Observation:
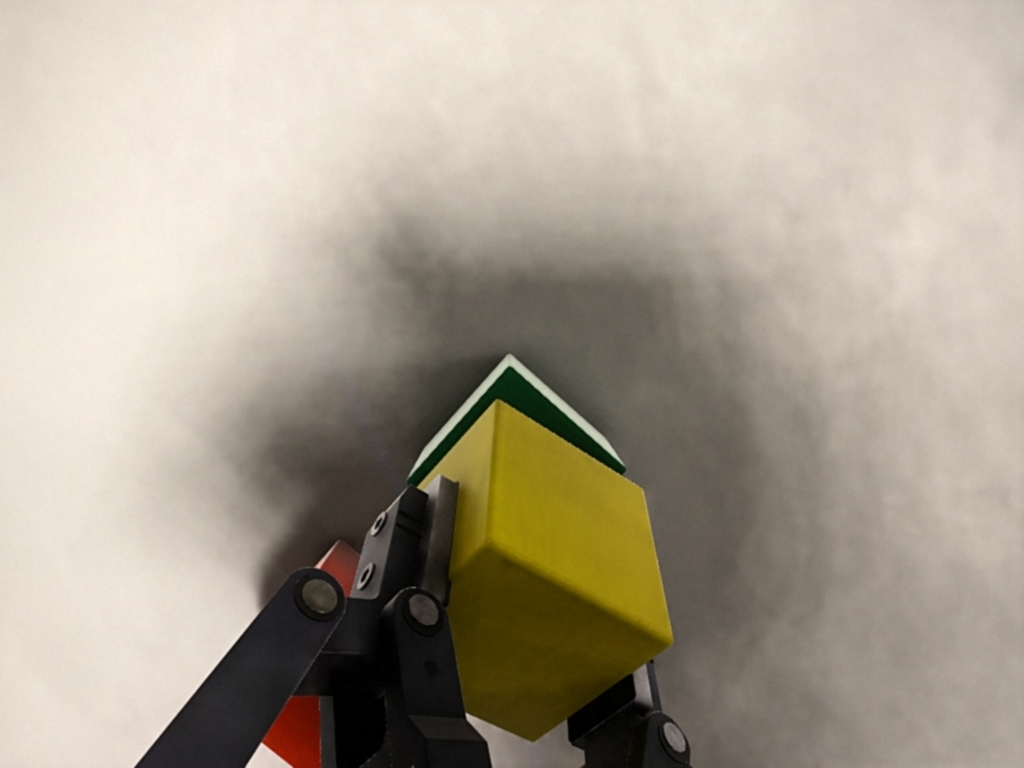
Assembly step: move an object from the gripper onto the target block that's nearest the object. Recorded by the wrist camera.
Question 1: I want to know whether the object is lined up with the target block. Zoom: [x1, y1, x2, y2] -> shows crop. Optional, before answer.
[360, 330, 790, 760]
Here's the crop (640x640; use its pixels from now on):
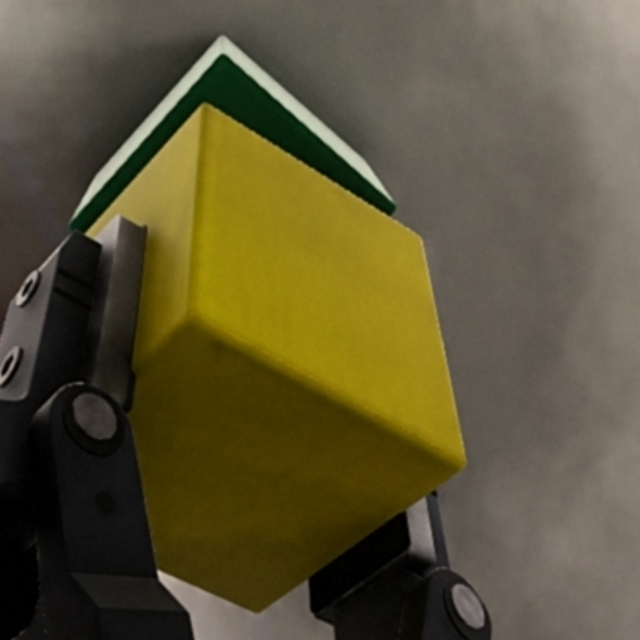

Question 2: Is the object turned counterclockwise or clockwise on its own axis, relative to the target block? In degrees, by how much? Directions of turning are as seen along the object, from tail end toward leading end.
5° counterclockwise

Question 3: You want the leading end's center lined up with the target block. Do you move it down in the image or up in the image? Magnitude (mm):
0.3 mm up

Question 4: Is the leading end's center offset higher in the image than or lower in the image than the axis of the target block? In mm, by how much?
0.3 mm lower

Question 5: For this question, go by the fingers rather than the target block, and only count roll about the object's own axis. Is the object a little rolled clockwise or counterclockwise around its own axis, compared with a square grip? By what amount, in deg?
0°

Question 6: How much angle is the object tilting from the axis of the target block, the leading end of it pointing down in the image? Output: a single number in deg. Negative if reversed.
-26

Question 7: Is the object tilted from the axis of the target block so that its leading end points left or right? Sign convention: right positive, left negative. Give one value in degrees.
1
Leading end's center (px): (233,253)
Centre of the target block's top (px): (232,218)
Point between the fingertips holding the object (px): (230,319)
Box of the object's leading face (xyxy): [49, 98, 423, 380]
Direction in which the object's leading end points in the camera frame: [0.02, -0.55, 0.84]
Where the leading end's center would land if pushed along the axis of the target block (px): (231,219)
